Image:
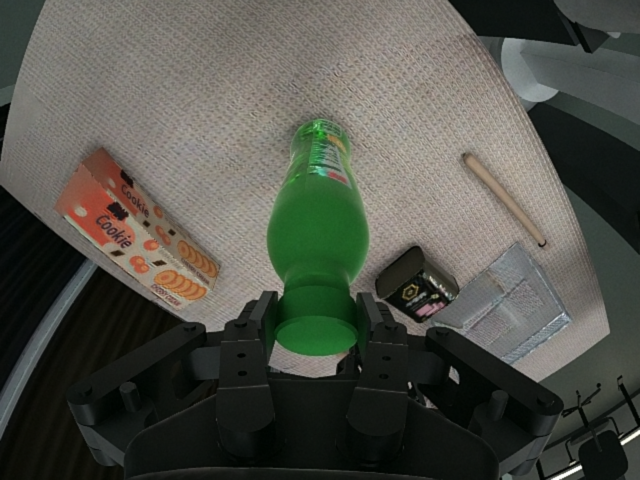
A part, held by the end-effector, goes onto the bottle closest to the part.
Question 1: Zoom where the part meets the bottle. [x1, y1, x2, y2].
[260, 250, 400, 390]
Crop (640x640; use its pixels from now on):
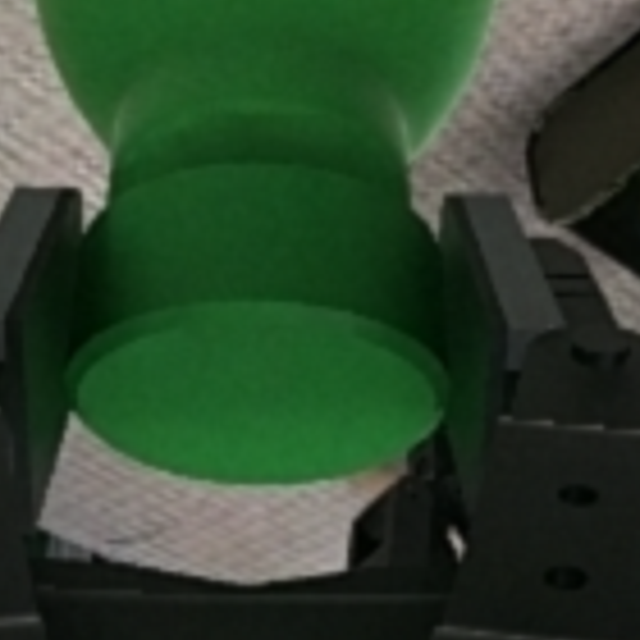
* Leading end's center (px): (260, 271)
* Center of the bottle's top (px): (258, 225)
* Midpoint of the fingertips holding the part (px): (260, 294)
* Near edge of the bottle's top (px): (261, 111)
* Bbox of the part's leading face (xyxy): [78, 162, 441, 360]
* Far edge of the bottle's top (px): (255, 323)
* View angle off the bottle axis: 46°
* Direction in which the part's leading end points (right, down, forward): [0.02, -0.71, 0.71]
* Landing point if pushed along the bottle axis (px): (261, 245)

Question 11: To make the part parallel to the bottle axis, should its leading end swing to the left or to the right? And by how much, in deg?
0°

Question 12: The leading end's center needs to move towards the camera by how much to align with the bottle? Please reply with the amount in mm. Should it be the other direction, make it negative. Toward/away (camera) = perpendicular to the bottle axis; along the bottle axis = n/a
3.2

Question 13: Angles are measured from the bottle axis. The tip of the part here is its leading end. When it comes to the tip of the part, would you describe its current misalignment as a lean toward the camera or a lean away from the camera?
Toward

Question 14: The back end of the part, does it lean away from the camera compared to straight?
Yes
